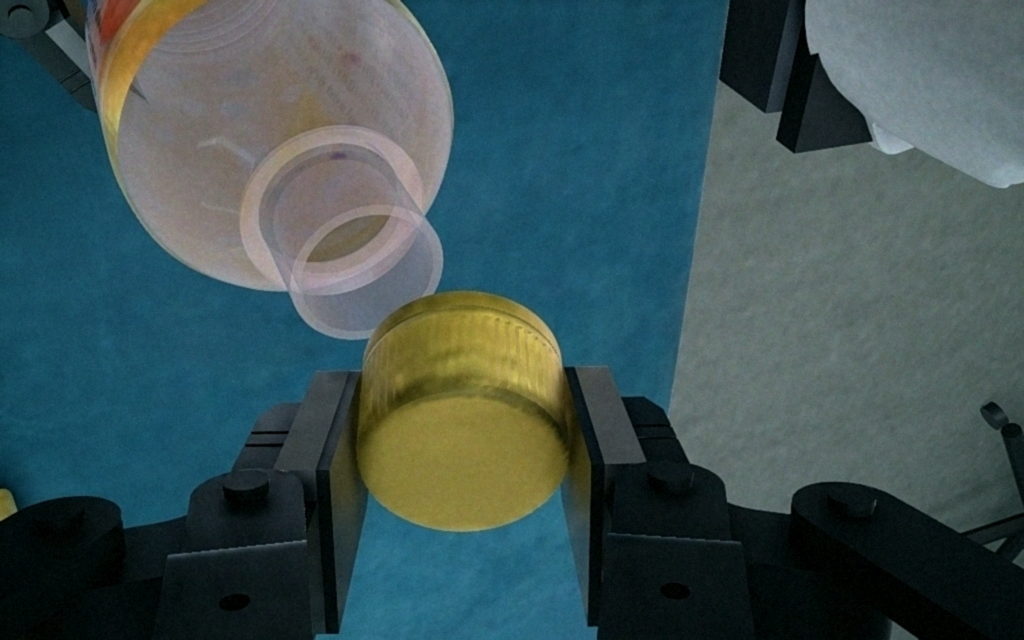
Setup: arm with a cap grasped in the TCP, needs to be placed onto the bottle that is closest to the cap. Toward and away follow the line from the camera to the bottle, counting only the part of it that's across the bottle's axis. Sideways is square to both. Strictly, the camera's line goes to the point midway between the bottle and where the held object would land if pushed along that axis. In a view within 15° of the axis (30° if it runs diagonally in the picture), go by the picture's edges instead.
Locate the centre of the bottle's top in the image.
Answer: (369, 275)
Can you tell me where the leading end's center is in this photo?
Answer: (462, 370)
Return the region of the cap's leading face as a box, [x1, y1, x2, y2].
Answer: [362, 291, 560, 440]
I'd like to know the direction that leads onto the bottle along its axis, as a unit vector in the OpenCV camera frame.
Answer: [-0.39, -0.56, 0.73]
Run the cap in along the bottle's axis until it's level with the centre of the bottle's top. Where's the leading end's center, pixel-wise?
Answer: (424, 305)
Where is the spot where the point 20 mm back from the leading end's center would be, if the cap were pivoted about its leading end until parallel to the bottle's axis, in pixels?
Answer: (513, 455)
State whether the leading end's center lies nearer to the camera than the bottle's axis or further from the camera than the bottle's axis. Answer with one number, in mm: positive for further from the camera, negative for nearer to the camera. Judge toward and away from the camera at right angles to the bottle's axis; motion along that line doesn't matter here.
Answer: +11.0
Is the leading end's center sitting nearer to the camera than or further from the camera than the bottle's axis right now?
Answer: further
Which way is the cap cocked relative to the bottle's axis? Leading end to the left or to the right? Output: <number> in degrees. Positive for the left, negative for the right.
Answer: -19
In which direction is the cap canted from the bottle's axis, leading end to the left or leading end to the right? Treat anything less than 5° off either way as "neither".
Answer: right
